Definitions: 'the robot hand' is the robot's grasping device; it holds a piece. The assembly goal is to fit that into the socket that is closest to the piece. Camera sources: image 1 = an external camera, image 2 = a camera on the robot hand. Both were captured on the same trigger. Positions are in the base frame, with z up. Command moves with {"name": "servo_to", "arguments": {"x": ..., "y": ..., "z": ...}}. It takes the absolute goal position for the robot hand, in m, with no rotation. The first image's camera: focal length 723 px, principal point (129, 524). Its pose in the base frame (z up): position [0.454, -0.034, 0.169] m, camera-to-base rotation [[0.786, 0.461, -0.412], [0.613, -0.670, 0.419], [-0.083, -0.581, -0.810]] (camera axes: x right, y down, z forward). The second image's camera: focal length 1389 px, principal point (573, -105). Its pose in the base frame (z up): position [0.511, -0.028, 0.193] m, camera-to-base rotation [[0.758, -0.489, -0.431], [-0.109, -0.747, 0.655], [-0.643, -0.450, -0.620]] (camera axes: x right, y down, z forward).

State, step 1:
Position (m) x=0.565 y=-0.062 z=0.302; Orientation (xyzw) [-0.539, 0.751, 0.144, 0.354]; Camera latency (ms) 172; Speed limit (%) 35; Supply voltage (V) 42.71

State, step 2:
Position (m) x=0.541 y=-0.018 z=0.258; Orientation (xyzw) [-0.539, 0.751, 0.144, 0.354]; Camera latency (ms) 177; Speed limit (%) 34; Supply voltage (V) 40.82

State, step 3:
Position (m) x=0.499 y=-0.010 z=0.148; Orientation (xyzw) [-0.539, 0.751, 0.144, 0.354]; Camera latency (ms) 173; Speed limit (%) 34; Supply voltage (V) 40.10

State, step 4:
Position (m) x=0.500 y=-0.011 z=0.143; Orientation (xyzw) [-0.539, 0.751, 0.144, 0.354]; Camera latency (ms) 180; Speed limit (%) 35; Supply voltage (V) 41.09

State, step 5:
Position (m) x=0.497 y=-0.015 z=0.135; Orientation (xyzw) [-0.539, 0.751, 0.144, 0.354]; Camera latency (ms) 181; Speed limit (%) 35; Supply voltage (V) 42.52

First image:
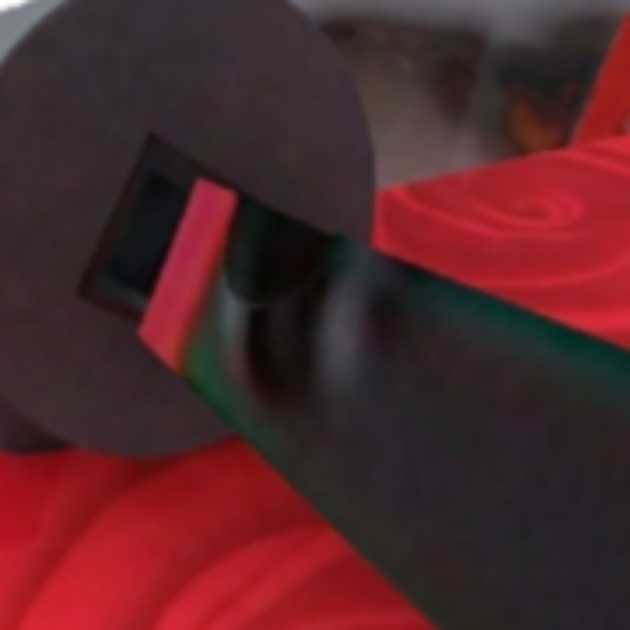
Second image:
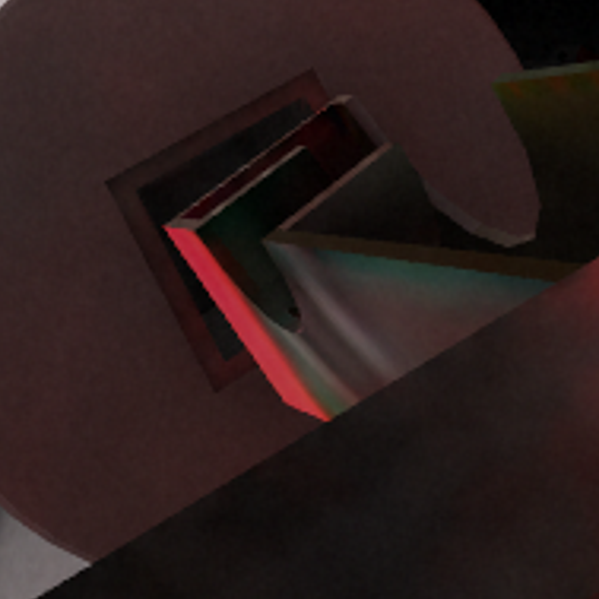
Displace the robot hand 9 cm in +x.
{"name": "servo_to", "arguments": {"x": 0.587, "y": -0.015, "z": 0.135}}
